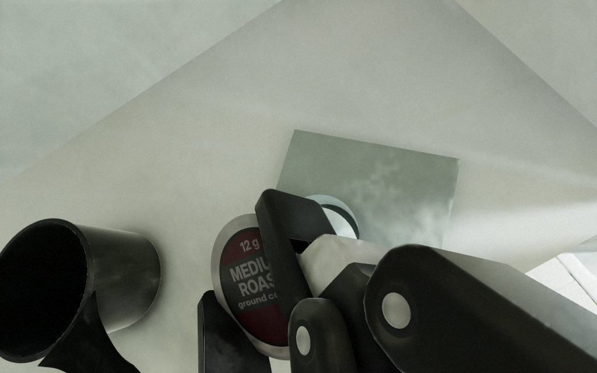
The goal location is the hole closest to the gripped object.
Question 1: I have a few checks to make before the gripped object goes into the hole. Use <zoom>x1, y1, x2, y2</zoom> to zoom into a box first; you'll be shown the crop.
<zoom>230, 170, 400, 340</zoom>
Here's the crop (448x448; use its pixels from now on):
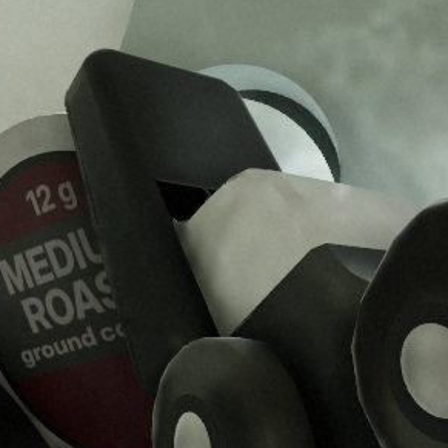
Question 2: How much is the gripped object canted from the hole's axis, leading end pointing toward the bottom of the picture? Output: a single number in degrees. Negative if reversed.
-20
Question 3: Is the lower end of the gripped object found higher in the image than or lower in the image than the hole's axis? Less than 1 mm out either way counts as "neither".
lower
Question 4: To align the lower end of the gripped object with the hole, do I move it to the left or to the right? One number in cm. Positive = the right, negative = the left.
-0.4
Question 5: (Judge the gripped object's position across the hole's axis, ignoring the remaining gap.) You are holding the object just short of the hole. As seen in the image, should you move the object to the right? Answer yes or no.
No
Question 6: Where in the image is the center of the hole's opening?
x=230, y=168
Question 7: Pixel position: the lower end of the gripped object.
x=243, y=195
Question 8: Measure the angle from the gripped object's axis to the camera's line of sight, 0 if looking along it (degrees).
32
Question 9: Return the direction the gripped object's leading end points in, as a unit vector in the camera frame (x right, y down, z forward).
[0.51, -0.13, 0.85]
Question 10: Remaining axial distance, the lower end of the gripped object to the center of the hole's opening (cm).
Unclear when looking along the axis: roughly 0.4 to 1.9 cm. A side view would help.
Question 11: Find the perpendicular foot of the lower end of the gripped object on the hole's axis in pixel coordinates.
x=222, y=164
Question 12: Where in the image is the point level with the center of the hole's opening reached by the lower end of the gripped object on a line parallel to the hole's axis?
x=249, y=197
